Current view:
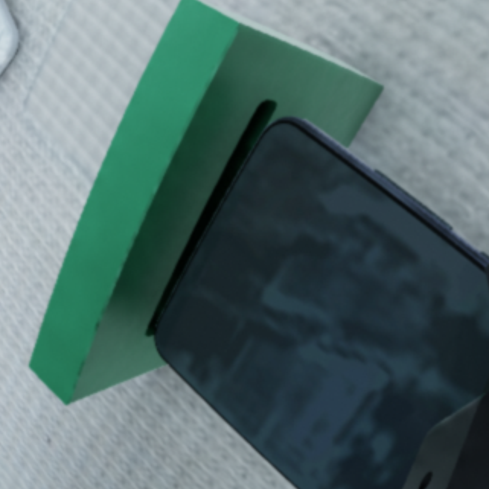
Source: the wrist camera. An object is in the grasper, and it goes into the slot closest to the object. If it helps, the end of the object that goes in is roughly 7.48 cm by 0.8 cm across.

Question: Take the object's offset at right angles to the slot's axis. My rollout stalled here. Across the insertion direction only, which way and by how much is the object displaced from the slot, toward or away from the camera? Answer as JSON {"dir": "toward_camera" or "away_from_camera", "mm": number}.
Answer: {"dir": "toward_camera", "mm": 7.0}

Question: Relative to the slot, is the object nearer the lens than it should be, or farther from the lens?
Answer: Nearer

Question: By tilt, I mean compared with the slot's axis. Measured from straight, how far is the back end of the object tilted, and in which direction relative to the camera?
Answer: 2°, toward the camera

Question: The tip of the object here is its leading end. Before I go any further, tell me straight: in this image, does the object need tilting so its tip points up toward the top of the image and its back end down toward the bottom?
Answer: No
